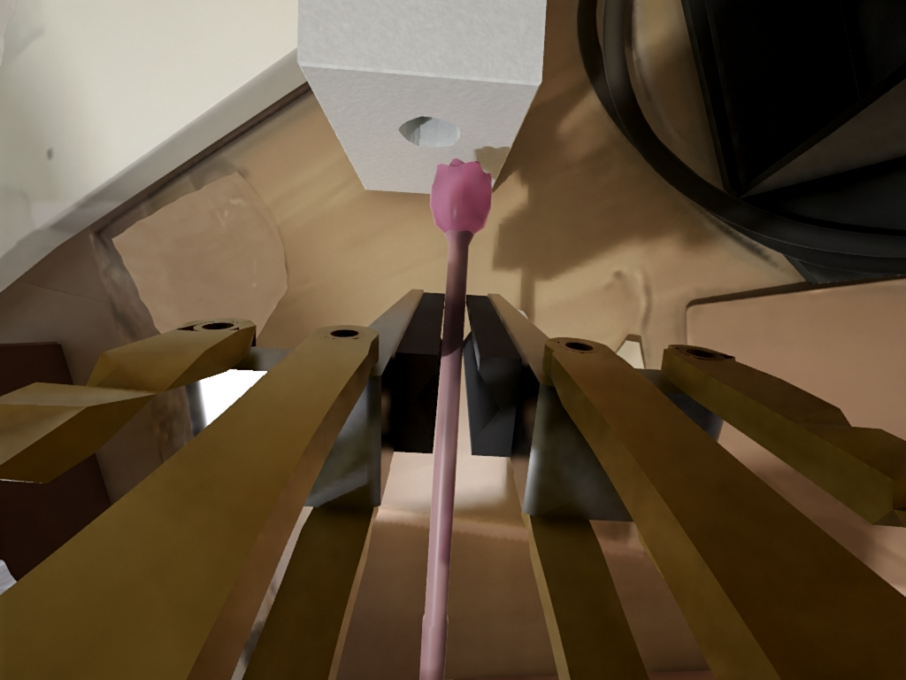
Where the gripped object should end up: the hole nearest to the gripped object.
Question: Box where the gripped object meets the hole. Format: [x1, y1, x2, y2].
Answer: [240, 0, 660, 420]
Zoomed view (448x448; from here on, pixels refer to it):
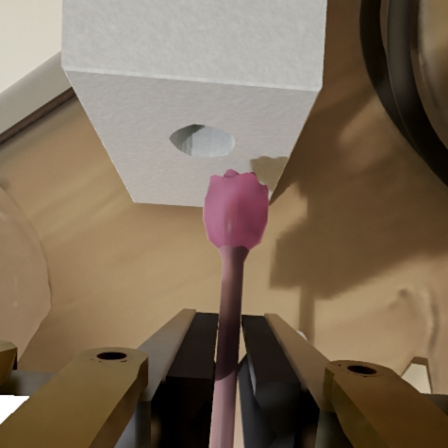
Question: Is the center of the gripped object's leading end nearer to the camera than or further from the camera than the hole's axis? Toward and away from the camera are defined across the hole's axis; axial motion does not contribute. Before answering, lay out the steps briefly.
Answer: Leading end at [238, 177], hole at [203, 142]
Gap along the axis ≈ 12.2 mm
Pushed straight in, it lands at [240, 136]
Its miss has a component of 8.3 px nearer to the camera
Scale that way ≈ 1.6 px/mm
Offset = 8.3 / 1.6 = 5.2 mm
Answer: Nearer
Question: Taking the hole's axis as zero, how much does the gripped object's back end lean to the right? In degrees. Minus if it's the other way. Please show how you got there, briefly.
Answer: Leading end at [238, 177]
50 mm back along its center line: [228, 338]
If it were straight, that would be at [231, 338]
The difference has a component of 2.5 px to the left
At about 3.12 px/mm, that's 2.5 / 3.12 = 0.8 mm
Its back end leans asin(0.8 / 50) = 1° that way, so its leading end points to the right
Answer: -1
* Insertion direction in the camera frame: [0.05, -1.00, -0.06]
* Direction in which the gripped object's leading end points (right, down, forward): [0.06, -1.00, -0.06]
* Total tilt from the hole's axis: 1°
